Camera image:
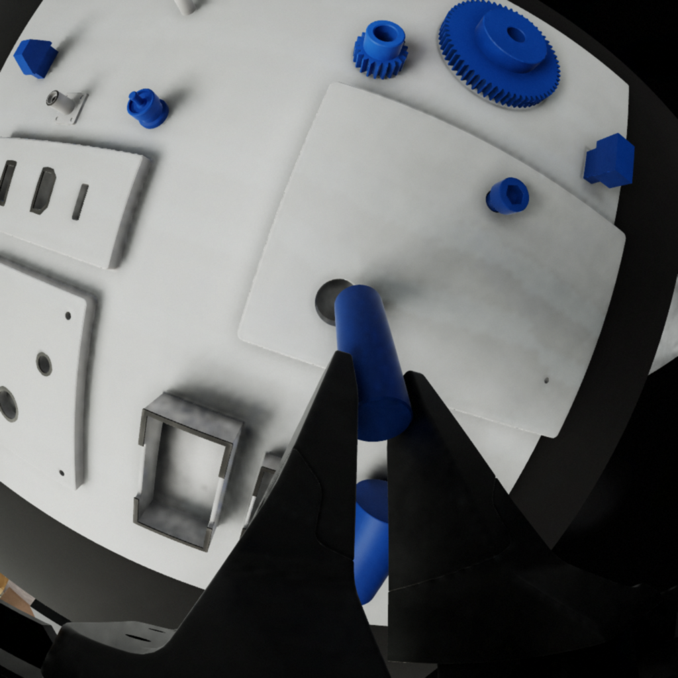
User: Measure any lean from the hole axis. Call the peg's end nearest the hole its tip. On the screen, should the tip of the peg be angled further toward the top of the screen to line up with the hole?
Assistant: No
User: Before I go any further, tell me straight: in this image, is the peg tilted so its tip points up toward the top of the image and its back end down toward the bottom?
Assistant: Yes
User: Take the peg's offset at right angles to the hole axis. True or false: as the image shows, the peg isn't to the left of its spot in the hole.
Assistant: True
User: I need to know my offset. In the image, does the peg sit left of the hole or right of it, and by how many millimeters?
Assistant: Right of it, 6.1 mm
